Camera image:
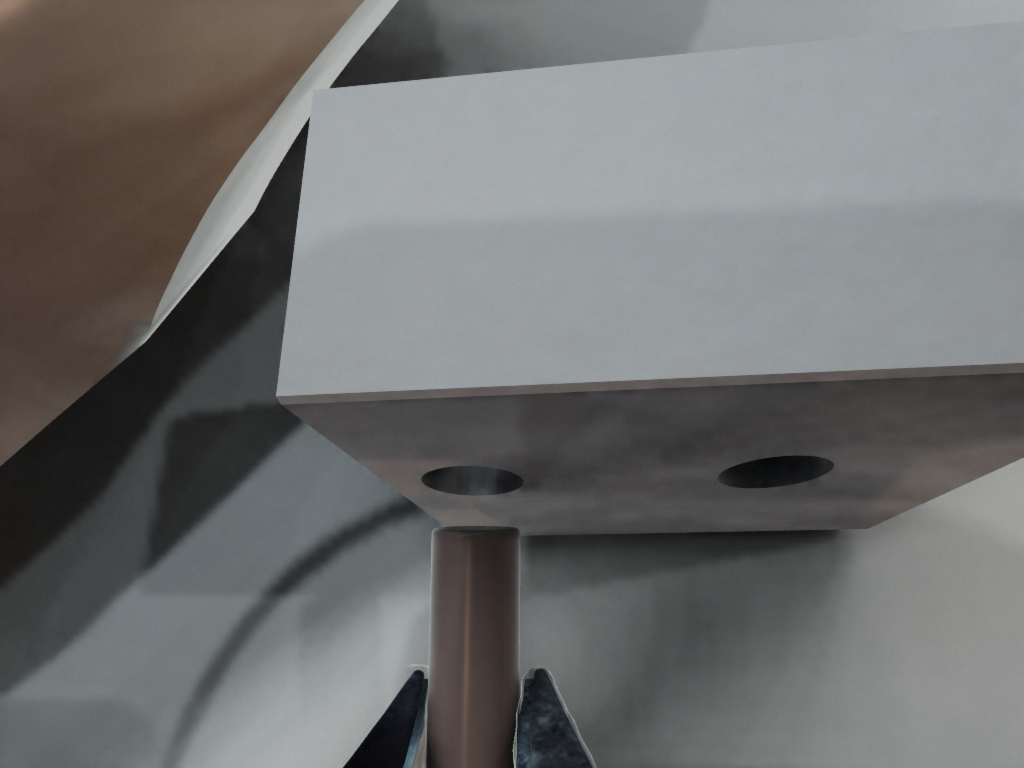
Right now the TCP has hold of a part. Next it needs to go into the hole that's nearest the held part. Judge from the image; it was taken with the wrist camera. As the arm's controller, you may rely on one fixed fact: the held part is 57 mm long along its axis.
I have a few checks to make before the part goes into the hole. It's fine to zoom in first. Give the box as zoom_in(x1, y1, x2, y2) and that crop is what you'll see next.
zoom_in(220, 248, 740, 768)
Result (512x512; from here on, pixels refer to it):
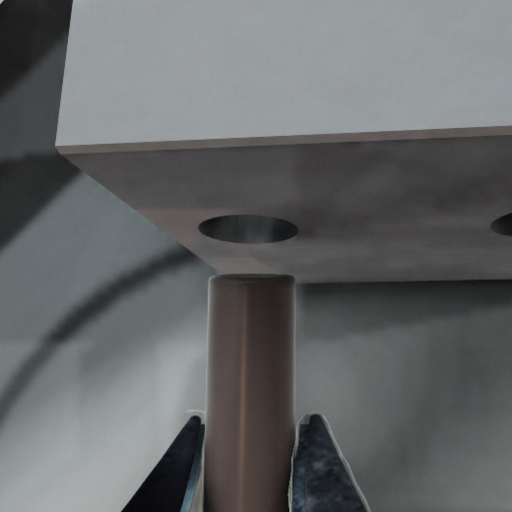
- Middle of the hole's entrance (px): (248, 230)
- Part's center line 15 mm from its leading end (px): (251, 388)
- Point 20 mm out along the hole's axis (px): (246, 383)
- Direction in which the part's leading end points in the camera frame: [0.00, -0.99, 0.16]
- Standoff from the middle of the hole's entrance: 6 mm
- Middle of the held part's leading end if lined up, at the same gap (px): (248, 273)
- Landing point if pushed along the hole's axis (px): (253, 233)
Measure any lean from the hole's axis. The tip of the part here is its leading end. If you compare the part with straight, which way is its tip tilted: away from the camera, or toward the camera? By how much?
Toward the camera, 11 degrees
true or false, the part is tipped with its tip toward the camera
true
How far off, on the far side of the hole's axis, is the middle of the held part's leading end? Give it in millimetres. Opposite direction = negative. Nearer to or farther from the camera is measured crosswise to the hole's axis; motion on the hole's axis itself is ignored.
2
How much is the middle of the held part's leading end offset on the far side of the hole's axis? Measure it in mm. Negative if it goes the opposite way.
2
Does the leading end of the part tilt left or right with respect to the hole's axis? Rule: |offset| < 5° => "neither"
neither
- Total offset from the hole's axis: 2 mm
